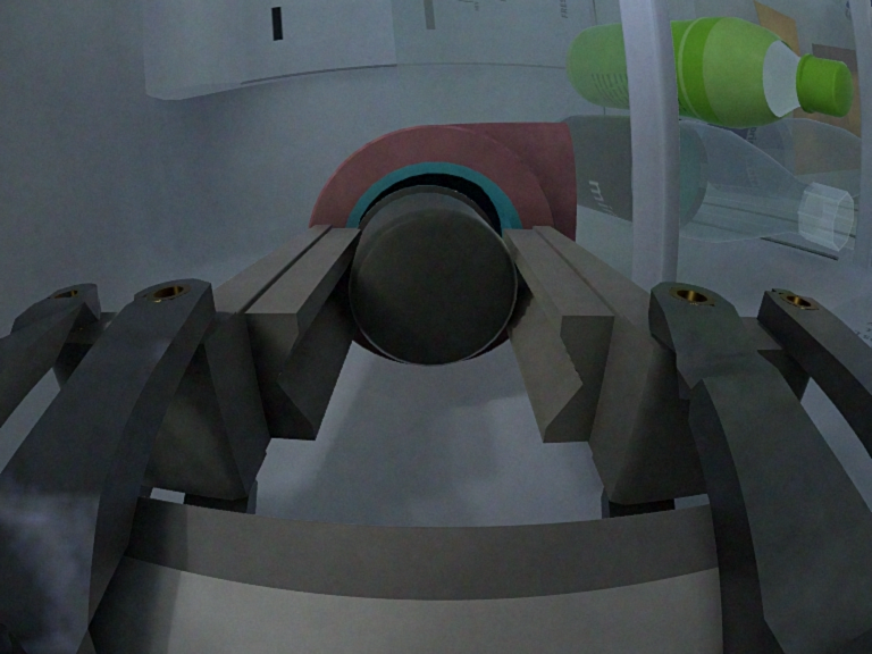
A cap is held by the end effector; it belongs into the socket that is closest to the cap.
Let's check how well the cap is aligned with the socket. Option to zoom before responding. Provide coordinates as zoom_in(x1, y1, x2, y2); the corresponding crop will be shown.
zoom_in(250, 70, 540, 360)
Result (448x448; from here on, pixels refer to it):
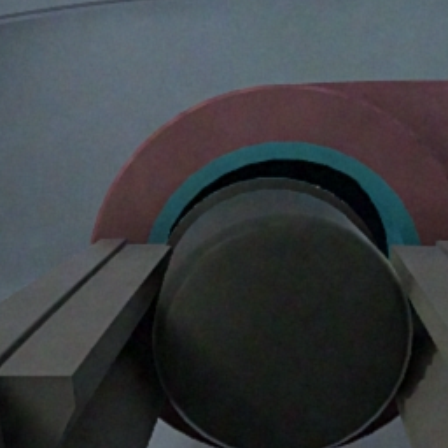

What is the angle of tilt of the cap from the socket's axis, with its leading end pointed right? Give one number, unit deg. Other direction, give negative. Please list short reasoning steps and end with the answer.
Leading end at (271, 292)
20 mm back along its center line: (281, 333)
If it were straight, that would be at (279, 333)
The difference has a component of 1.8 px right
At about 7.26 px/mm, that's 1.8 / 7.26 = 0.2 mm
Its tail end leans asin(0.2 / 20) = 1° that way, so its leading end points left
Final answer: -1

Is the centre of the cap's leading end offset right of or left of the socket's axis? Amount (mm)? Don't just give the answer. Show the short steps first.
Leading end at (271, 292), socket at (284, 285)
Gap along the axis ≈ 0.9 mm
Pushed straight in, it lands at (270, 290)
Its miss has a component of 14.7 px left
Scale that way ≈ 6.03 px/mm
Offset = 14.7 / 6.03 = 2.4 mm
Final answer: 2.4 mm left

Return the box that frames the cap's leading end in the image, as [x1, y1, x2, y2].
[156, 177, 383, 396]

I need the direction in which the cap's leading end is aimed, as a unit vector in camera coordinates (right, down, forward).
[-0.09, -0.42, 0.90]
